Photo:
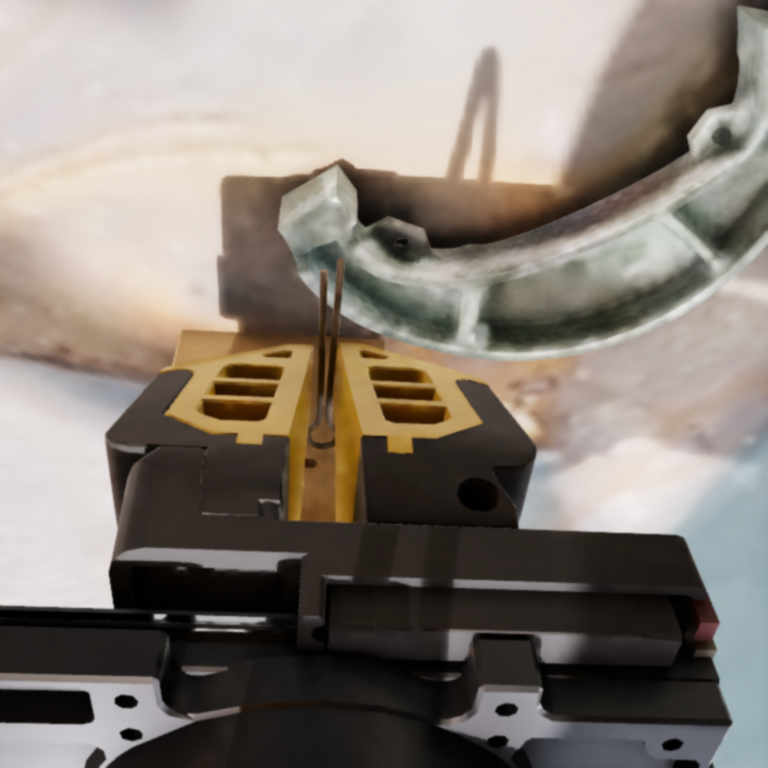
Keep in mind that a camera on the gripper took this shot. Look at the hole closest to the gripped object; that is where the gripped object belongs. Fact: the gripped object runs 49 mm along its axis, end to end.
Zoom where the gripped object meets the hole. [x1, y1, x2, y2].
[220, 340, 380, 500]
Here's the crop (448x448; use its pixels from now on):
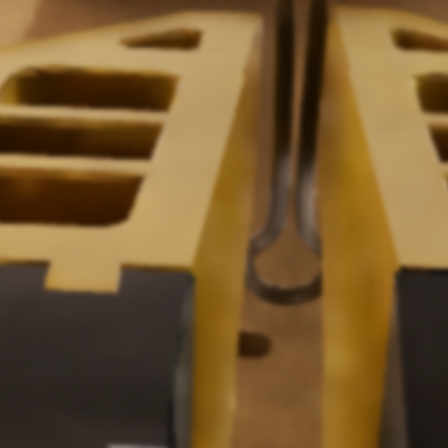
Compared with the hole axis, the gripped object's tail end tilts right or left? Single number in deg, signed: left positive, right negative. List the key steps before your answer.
Leading end at (285, 303)
20 mm back along its center line: (296, 107)
If it were straight, that would be at (295, 111)
The difference has a component of 0.4 px right
At about 13.2 px/mm, that's 0.4 / 13.2 = 0.0 mm
Its tail end leans asin(0.0 / 20) = 0° that way
Answer: 0
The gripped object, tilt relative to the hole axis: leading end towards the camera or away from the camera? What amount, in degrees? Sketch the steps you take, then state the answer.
If it were straight, the gripped object would be seen about 47° from end-on
It's seen about 48° from end-on
Its tail end leans 48 - 47 = 1° away from the camera, so its leading end points towards the camera
Answer: Towards, 1°
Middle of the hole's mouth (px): (211, 342)
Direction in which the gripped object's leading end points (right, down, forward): [-0.08, 0.79, 0.61]
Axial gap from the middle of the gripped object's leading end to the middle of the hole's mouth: 4.6 mm
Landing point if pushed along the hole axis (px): (283, 344)
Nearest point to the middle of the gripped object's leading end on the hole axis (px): (212, 301)
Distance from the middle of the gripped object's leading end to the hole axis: 5.9 mm
